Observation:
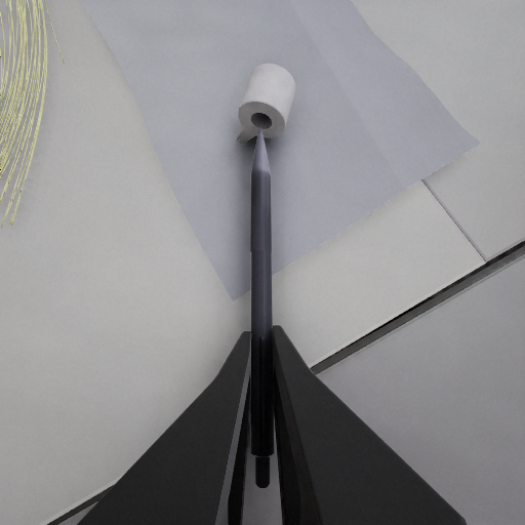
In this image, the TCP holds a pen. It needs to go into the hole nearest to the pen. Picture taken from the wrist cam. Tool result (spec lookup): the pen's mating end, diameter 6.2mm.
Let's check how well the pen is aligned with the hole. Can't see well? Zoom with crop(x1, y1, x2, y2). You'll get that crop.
crop(190, 70, 300, 180)
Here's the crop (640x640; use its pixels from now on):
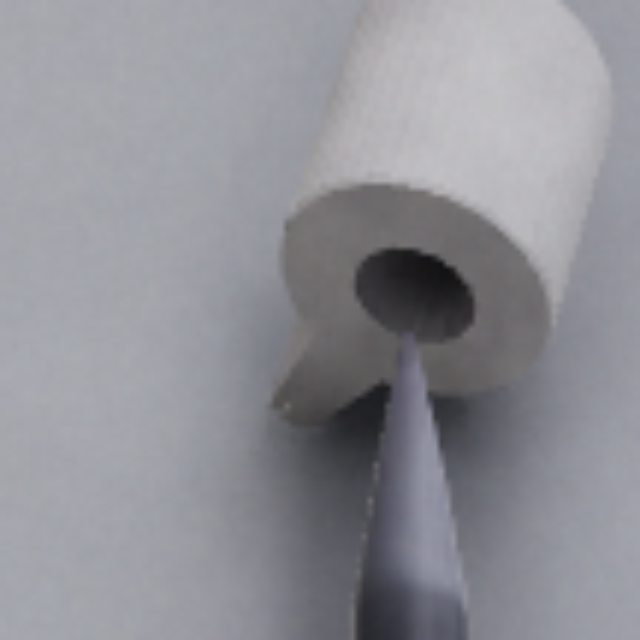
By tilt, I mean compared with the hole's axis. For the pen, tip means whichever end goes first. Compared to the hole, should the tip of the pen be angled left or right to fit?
Right.
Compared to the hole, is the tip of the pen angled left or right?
Left.
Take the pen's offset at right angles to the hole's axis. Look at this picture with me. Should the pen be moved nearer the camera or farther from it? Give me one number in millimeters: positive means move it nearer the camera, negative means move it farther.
+2.0 mm
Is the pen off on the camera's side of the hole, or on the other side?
the other side
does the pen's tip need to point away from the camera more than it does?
no
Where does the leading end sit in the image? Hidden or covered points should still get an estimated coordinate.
(407, 334)
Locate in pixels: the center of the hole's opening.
(414, 296)
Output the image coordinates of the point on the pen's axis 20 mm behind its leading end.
(409, 553)
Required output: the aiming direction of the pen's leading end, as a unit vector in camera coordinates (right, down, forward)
[-0.01, -0.96, 0.27]
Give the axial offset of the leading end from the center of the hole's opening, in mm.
1.9 mm
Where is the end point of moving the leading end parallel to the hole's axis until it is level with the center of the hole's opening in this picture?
(413, 314)
